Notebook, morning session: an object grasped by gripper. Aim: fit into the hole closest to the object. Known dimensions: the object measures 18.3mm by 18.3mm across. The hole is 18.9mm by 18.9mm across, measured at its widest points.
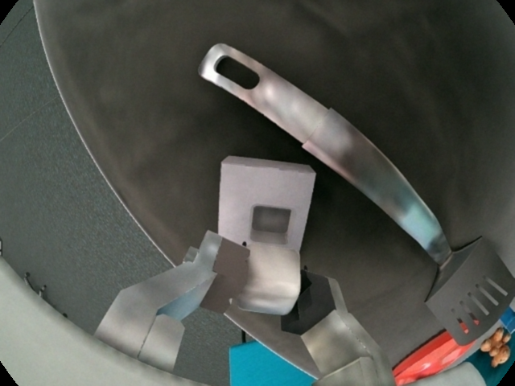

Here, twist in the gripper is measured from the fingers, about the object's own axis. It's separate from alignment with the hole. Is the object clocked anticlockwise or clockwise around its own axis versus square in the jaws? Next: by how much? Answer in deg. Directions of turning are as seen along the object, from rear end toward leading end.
21° anticlockwise
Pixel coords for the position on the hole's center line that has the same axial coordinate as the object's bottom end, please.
[271, 259]
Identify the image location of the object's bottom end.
[270, 258]
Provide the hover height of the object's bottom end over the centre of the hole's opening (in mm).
25.4
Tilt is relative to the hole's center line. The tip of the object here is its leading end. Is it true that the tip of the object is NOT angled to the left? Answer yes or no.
yes
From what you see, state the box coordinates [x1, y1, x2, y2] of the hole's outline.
[249, 204, 295, 245]
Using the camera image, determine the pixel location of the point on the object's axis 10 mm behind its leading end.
[267, 282]
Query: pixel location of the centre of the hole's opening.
[271, 226]
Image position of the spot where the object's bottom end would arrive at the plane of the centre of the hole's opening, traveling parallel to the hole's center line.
[270, 225]
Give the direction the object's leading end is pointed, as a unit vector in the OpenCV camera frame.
[0.12, -0.55, 0.82]
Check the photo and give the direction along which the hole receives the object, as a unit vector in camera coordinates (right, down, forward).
[0.06, -0.33, 0.94]
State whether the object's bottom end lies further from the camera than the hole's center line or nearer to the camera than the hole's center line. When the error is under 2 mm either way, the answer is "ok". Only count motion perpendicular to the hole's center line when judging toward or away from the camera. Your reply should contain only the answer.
ok
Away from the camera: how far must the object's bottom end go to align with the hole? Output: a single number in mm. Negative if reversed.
0.3
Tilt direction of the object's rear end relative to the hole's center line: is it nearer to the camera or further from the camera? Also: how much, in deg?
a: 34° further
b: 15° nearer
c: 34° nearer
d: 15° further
d
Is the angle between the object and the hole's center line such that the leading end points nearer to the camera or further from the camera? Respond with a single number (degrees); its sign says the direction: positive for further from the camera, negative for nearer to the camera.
-15
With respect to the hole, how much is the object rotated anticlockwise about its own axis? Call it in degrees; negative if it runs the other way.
0
